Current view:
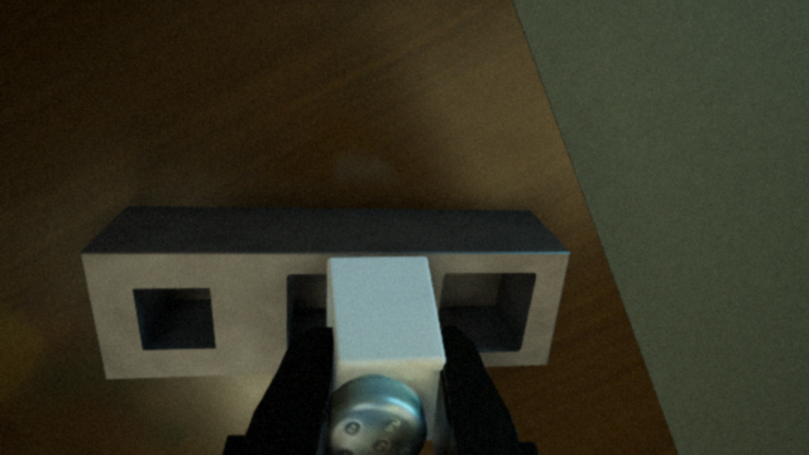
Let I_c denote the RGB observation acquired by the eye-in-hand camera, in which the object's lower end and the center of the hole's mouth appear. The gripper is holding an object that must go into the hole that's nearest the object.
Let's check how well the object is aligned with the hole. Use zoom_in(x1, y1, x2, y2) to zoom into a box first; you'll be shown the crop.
zoom_in(130, 55, 530, 455)
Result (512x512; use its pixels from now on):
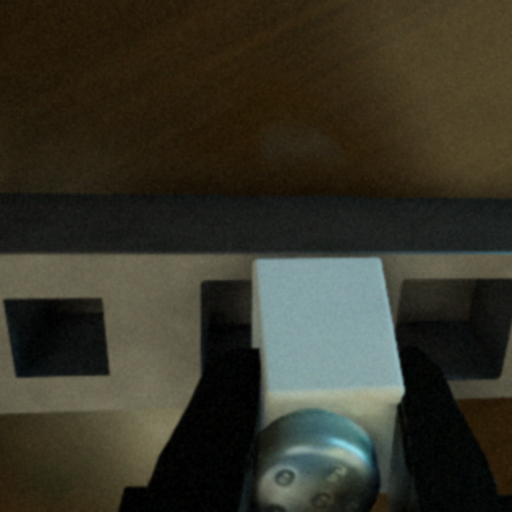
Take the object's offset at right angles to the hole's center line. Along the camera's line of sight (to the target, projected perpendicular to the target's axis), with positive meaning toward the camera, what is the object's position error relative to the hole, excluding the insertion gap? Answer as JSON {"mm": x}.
{"mm": 6.7}
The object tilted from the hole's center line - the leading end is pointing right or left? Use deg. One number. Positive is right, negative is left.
1
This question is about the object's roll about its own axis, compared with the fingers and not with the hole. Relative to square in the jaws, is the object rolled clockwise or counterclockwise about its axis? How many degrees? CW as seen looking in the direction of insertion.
Counterclockwise, 1°
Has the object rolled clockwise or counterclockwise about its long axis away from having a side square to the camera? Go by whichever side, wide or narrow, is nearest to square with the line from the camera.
Clockwise
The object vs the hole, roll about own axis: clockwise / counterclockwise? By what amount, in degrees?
Counterclockwise, 1°
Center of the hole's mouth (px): [264, 334]
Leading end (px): [314, 311]
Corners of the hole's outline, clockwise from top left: [197, 280], [330, 279], [324, 384], [201, 387]
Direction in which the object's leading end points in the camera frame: [-0.10, -0.40, 0.91]
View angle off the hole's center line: 33°
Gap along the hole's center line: 1.0 mm
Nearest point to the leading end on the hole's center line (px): [264, 336]
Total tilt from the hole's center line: 1°
